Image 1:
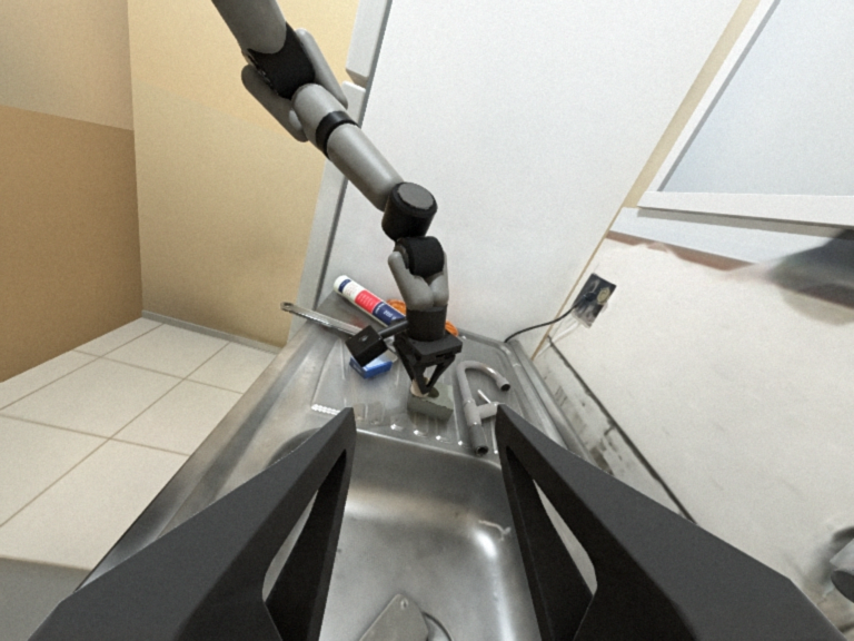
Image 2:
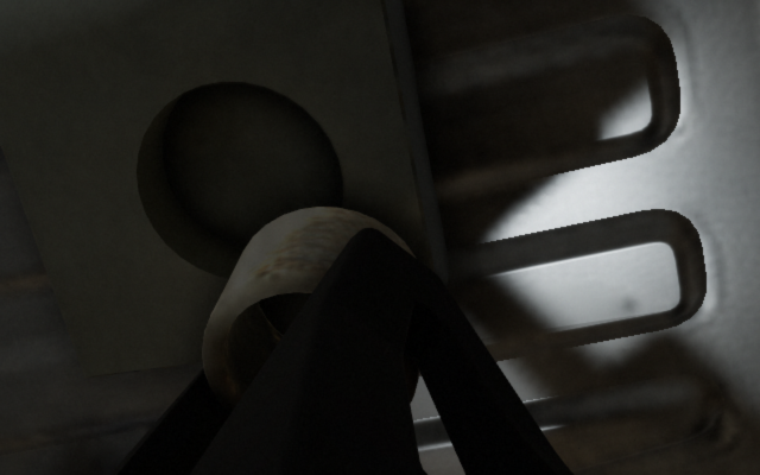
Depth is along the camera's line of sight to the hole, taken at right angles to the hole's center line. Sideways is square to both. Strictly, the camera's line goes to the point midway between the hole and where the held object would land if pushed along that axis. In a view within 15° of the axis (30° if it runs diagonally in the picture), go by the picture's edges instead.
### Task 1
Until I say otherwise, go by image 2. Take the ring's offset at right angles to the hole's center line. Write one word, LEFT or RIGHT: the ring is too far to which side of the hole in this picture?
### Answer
RIGHT
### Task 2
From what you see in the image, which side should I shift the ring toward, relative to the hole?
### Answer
The left
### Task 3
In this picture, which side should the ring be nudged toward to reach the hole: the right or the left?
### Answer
It should be nudged toward the left.
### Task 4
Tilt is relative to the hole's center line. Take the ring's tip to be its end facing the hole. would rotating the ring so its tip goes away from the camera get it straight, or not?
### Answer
yes
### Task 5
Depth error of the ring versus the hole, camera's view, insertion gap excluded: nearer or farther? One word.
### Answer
farther
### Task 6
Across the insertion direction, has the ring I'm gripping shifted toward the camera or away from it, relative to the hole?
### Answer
It has shifted away from the camera.
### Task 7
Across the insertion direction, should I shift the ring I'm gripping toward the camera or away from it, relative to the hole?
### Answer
I should shift it toward the camera.
